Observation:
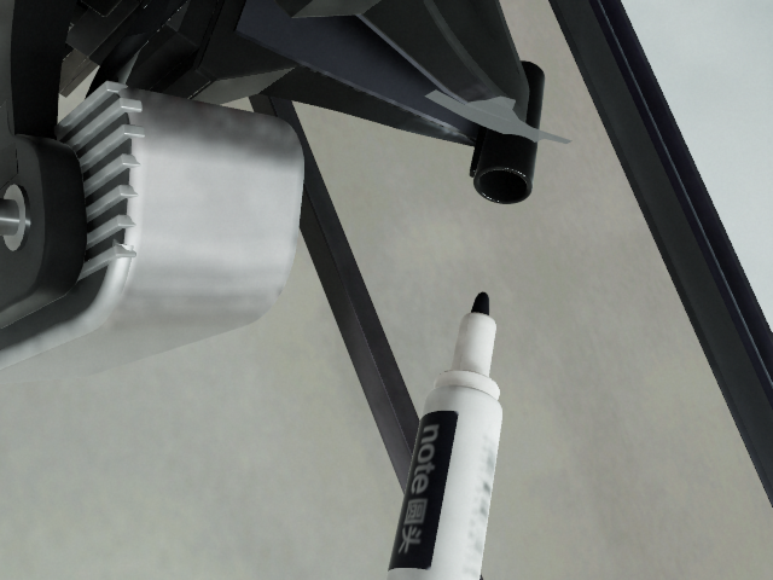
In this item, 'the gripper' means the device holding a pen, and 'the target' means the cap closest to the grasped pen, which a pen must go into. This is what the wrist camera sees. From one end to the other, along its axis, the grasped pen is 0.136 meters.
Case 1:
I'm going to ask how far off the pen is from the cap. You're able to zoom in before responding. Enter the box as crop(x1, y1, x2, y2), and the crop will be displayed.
crop(210, 30, 640, 460)
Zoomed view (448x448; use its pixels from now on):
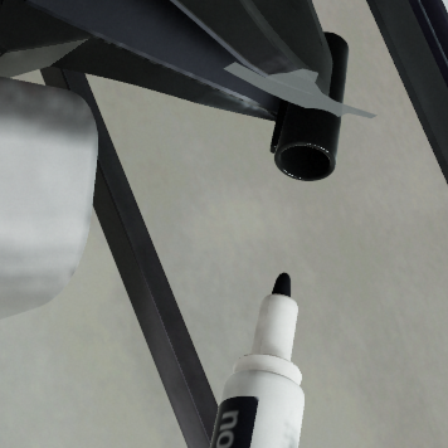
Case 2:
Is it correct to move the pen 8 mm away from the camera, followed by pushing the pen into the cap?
Not yet. Tilt the pen's tail end 6 deg away from the camera, pivoting on its leading end. Then make that move, and slide it straight in.
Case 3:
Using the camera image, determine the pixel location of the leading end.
(285, 273)
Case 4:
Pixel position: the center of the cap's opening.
(304, 163)
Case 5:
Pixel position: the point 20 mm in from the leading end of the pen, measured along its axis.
(269, 359)
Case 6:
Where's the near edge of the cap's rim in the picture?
(307, 147)
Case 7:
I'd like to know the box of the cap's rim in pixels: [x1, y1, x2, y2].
[279, 146, 329, 178]
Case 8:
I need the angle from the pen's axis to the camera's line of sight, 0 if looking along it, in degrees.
54
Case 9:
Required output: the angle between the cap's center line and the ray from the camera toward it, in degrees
53
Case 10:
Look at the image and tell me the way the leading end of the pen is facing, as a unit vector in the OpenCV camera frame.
[0.21, -0.80, 0.57]
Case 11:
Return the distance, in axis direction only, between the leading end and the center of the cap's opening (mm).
34
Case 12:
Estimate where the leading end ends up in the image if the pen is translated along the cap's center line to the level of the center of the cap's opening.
(310, 140)
